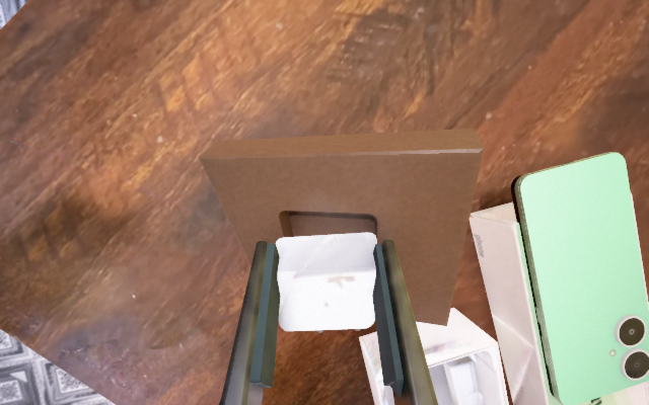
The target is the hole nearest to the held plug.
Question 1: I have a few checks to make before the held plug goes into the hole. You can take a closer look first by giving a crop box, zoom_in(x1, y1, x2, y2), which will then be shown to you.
zoom_in(210, 190, 420, 400)
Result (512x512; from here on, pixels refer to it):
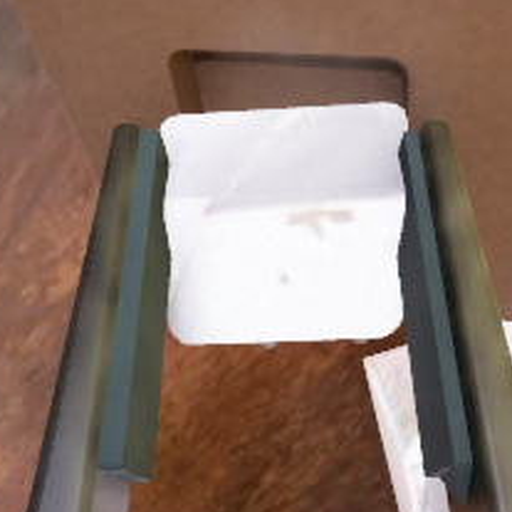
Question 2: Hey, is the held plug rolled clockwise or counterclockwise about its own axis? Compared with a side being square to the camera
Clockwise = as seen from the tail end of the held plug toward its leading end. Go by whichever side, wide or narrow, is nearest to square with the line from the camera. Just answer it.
Counterclockwise
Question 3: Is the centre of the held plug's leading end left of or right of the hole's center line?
Right
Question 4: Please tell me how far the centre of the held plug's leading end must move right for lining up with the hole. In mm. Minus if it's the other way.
-1.2
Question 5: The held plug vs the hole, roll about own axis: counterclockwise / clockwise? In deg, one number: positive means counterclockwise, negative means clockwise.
-4
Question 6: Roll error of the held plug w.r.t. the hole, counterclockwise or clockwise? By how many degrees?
4 deg clockwise
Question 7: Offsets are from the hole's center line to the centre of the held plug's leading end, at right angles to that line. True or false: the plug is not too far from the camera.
False
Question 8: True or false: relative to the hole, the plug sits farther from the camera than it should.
True
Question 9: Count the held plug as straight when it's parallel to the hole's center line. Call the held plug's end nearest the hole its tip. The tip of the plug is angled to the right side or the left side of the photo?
It is angled to the left side.
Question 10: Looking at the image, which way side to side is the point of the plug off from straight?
Left
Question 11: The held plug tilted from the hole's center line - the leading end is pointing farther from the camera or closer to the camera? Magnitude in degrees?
4 deg farther
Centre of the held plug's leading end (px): (283,180)
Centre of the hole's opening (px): (289,140)
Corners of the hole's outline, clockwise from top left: (151,48), (405,58), (415,224), (204,201)
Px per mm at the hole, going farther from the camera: 3.2
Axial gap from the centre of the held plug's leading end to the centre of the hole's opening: 8.1 mm
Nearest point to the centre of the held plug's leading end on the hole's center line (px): (279,171)
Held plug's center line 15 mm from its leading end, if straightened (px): (262,245)
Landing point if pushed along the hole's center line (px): (292,150)
